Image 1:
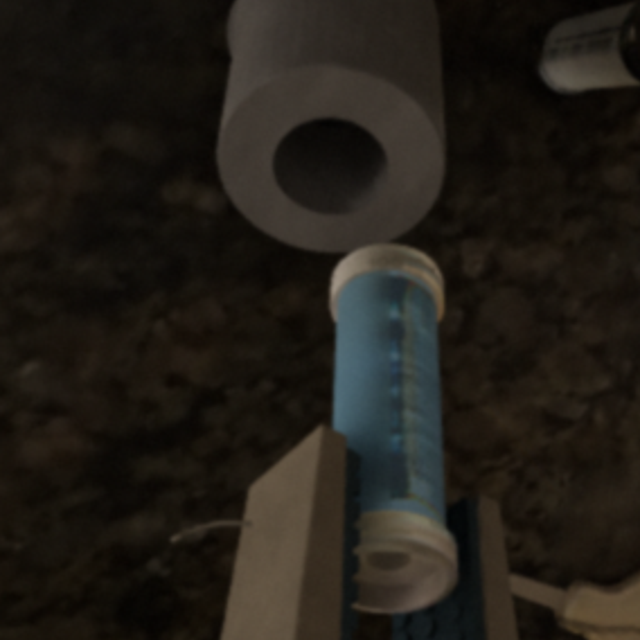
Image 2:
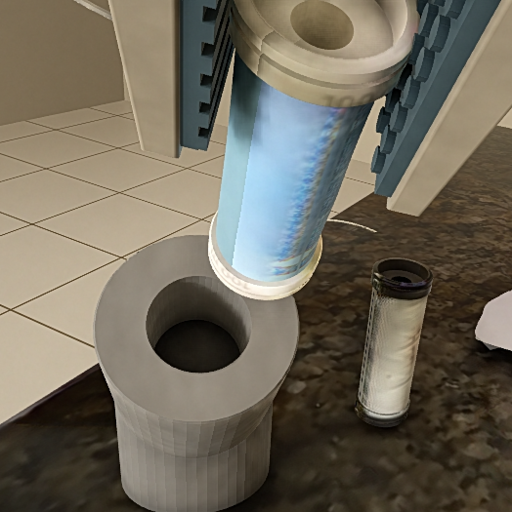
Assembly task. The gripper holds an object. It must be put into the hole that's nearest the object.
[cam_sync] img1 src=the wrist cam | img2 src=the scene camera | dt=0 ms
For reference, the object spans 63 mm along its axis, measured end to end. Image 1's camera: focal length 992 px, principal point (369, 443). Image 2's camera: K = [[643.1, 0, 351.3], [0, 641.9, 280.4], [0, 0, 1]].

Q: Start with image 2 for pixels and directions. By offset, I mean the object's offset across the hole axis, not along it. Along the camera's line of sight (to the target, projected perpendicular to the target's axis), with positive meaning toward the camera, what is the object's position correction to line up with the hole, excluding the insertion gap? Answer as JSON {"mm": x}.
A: {"mm": 4.9}
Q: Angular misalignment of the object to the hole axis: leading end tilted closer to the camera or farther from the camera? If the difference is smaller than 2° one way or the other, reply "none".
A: none
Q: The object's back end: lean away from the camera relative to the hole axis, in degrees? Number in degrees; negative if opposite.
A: 0
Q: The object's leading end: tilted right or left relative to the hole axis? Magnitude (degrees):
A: 0°
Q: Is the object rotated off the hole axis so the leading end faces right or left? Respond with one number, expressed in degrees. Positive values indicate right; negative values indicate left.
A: 0
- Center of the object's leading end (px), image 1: (387, 284)
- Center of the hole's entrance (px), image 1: (331, 168)
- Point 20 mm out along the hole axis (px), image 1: (327, 237)
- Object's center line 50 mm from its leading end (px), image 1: (388, 518)
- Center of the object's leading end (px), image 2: (263, 251)
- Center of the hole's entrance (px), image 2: (200, 322)
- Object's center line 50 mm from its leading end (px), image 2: (311, 65)
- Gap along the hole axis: 30.8 mm
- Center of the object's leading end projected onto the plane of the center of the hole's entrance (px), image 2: (248, 309)
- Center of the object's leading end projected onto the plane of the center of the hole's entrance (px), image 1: (388, 175)
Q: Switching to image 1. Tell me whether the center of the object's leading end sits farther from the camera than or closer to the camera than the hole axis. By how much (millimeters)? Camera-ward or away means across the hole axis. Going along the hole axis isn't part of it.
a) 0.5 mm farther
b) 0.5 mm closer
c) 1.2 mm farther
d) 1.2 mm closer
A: c
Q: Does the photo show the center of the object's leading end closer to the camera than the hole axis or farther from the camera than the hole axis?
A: Farther
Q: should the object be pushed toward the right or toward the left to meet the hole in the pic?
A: toward the left
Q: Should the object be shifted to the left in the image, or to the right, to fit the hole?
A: It should be shifted to the left.
